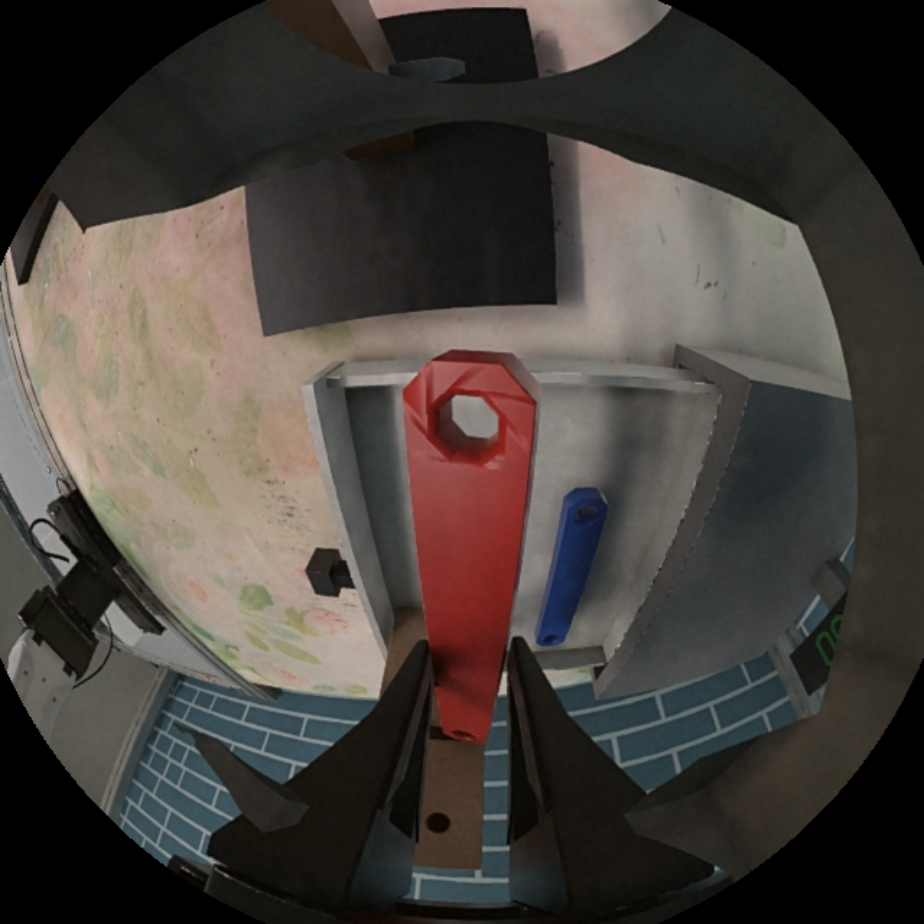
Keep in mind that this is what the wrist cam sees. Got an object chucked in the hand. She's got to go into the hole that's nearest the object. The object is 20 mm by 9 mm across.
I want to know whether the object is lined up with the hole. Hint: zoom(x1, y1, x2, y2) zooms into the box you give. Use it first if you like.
zoom(400, 650, 550, 800)
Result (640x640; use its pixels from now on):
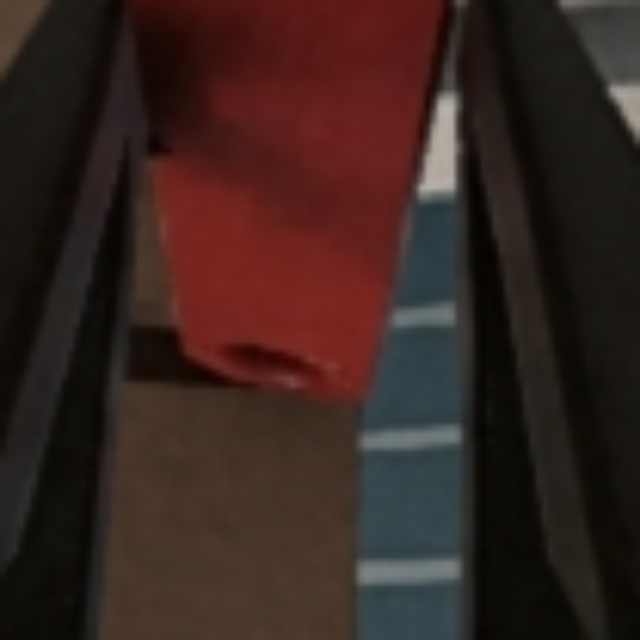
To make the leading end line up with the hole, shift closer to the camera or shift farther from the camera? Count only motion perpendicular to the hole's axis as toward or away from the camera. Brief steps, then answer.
Leading end at [285, 354], hole at [191, 344]
Gap along the axis ≈ 7.1 mm
Pushed straight in, it lands at [286, 369]
Its miss has a component of 36.5 px closer to the camera
Scale that way ≈ 7.83 px/mm
Offset = 36.5 / 7.83 = 4.7 mm
=> farther
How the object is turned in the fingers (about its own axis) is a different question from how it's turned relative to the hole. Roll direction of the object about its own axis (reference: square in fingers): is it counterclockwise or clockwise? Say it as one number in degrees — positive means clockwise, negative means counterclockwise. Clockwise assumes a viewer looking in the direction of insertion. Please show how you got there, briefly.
Across its leading end, its midline runs from [228, 338] to [344, 368]
Square in the fingers, that would run from [225, 352] to [346, 355]
So it's rolled about 15° clockwise
=> 15
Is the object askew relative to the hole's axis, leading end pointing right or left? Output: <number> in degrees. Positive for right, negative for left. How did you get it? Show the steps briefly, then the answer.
Leading end at [285, 354]
50 mm back along its center line: [291, 186]
If it were straight, that would be at [278, 203]
The difference has a component of 15.2 px right
At about 12.46 px/mm, that's 15.2 / 12.46 = 1.2 mm
Its back end leans asin(1.2 / 50) = 1° that way, so its leading end points left
=> -1
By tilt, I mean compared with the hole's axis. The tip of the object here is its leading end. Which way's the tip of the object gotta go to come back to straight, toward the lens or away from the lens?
Away
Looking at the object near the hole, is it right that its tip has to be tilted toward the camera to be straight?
No
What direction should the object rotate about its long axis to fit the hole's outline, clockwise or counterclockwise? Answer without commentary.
counterclockwise
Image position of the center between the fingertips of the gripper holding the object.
[297, 9]
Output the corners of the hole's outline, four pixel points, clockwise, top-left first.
[100, 297], [289, 307], [286, 389], [91, 378]
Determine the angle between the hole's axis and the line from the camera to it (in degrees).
16
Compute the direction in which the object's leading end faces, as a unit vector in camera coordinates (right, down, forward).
[0.00, 0.88, 0.47]
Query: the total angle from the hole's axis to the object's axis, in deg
2
